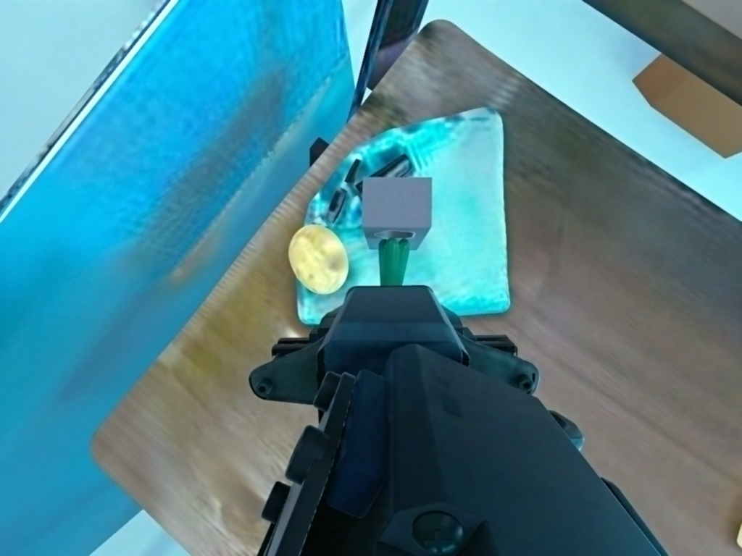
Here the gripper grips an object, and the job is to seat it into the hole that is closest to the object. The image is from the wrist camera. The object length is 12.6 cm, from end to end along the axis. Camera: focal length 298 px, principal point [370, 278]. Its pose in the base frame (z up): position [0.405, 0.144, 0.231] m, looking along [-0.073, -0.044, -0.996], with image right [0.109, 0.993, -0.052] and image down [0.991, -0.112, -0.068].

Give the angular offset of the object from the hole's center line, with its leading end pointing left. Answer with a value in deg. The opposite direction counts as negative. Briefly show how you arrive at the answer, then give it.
Leading end at [395, 239]
20 mm back along its center line: [393, 275]
If it were straight, that would be at [394, 275]
The difference has a component of 0.8 px left
At about 1.84 px/mm, that's 0.8 / 1.84 = 0.4 mm
Its tail end leans asin(0.4 / 20) = 1° that way, so its leading end points right
So: -1

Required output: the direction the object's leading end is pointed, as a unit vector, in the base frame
[-0.99, 0.16, 0.00]

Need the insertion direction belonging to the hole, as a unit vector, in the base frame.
[-0.99, 0.13, 0.00]

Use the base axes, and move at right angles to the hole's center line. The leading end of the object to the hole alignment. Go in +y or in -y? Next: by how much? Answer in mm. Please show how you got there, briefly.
Move right ≈ 0.1 mm, along [0.13, 0.99, 0.03]
Move away from the camera ≈ 2.7 mm, along [0.00, 0.03, -1.00]
y: 0.1 × 0.99 + 2.7 × 0.03 = 0.2 mm
So: 0.2 mm +y

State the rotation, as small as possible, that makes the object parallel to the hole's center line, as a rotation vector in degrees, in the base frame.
[0, 0, 1]
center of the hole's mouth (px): [395, 235]
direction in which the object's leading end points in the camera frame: [0.05, -1.00, 0.07]
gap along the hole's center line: 2.8 mm
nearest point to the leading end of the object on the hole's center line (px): [395, 239]
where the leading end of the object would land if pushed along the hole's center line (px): [395, 233]
